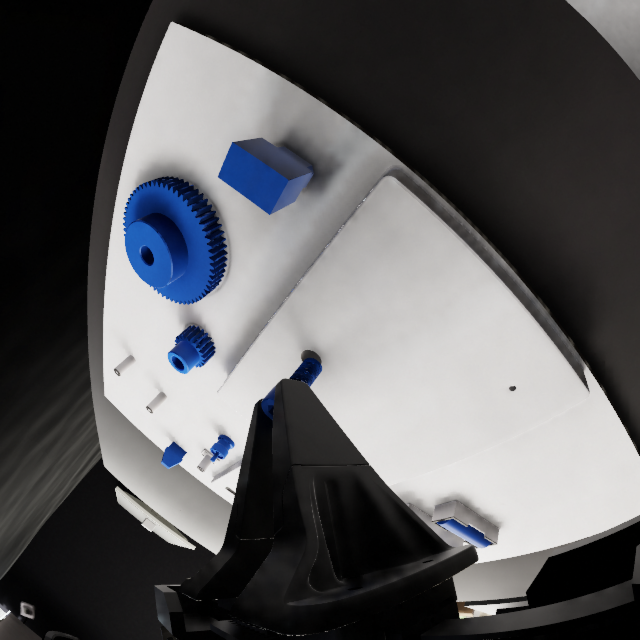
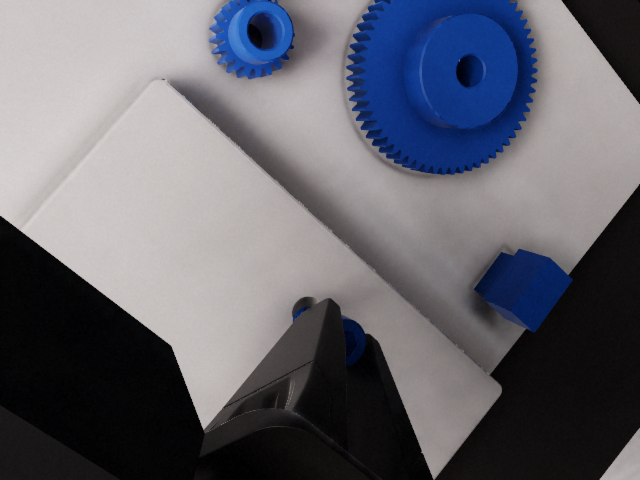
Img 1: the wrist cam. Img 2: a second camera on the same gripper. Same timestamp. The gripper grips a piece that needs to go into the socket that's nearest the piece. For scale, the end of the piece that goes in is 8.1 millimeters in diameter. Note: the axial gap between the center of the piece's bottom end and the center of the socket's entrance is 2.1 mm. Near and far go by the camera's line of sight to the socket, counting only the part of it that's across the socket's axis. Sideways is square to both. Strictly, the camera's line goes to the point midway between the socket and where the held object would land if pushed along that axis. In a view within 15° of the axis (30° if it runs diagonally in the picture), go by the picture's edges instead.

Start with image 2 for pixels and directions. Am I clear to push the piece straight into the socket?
No. Tilt the piece's rear end 2.2° left and 3.3° down in the image, pivoting on its leading end. Move the piece 1 mm right and 2 mm up in the image. Then slide it straight in.
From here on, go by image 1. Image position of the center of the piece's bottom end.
(313, 365)
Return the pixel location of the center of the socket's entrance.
(310, 359)
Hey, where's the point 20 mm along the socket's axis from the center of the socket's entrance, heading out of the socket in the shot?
(288, 392)
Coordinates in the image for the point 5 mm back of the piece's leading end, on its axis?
(307, 372)
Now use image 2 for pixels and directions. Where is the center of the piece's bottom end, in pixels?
(305, 319)
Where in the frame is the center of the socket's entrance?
(307, 311)
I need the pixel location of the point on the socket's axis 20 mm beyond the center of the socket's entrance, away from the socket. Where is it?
(330, 331)
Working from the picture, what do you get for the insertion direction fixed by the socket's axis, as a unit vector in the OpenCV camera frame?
[-0.33, -0.17, 0.93]
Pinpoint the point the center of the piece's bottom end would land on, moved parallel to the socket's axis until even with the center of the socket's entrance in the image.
(303, 317)
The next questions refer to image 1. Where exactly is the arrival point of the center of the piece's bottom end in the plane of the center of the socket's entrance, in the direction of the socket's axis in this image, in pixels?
(315, 362)
